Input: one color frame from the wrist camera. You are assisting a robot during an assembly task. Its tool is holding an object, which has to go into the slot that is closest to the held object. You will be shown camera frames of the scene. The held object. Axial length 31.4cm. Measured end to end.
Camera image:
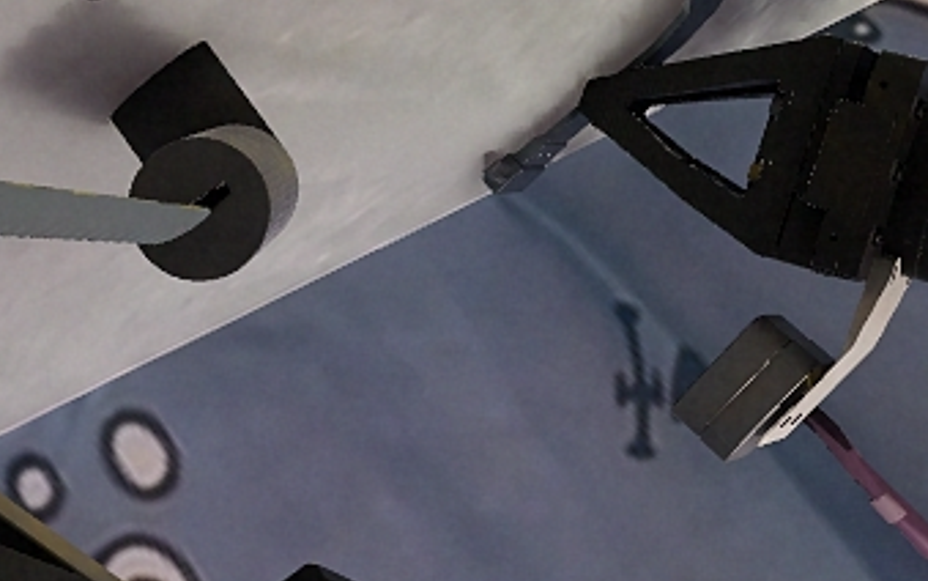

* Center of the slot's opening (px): [198, 210]
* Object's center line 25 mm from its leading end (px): [146, 223]
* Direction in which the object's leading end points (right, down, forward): [0.35, -0.01, 0.94]
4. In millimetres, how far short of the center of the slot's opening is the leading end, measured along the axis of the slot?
Can't tell exactly from nearly end-on: probably 4 to 43 mm. A side view would help.
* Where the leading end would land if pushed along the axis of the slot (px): [212, 213]
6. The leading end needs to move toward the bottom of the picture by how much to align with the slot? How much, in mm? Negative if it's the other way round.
-0.6
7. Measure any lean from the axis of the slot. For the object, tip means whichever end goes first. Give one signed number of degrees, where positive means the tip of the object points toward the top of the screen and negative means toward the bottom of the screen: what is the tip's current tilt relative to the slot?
-7
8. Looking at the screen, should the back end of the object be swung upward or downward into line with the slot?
downward
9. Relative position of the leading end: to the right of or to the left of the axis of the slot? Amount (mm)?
2.8 mm right
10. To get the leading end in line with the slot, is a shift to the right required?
No
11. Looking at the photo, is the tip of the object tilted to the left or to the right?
To the right.
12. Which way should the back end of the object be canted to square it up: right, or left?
It should be canted right.
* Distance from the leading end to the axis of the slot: 2.9 mm
